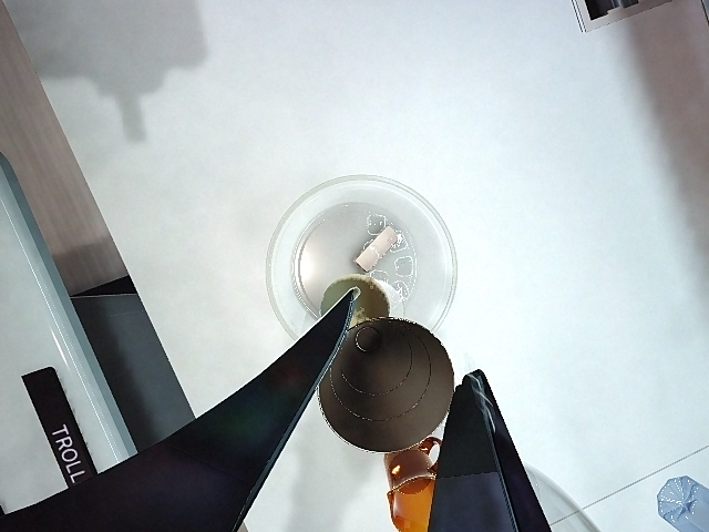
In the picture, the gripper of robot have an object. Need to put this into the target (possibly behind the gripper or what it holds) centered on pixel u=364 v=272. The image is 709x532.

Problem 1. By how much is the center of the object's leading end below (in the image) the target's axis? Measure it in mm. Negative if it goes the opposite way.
26.7

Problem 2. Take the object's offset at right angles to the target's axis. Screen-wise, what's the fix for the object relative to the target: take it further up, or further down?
Take it further up on the screen.

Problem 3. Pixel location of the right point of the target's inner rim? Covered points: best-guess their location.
(453, 272)

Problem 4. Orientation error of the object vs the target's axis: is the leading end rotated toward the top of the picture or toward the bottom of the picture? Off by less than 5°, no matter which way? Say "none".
none

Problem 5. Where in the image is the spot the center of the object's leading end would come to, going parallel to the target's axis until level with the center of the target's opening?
(354, 306)

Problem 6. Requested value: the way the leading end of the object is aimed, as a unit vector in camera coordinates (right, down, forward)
[-0.08, -0.05, 1.00]

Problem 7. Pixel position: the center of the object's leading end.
(355, 308)

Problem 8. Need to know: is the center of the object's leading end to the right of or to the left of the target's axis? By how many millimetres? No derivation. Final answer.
Left, 7.9 mm

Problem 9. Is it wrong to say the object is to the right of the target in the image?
Yes

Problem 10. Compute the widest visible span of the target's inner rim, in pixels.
184 px

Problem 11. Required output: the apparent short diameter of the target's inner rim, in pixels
181 px

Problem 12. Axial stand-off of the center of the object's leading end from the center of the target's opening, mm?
Unclear from nearly end-on: about 1 to 24 mm. A side view would settle it.
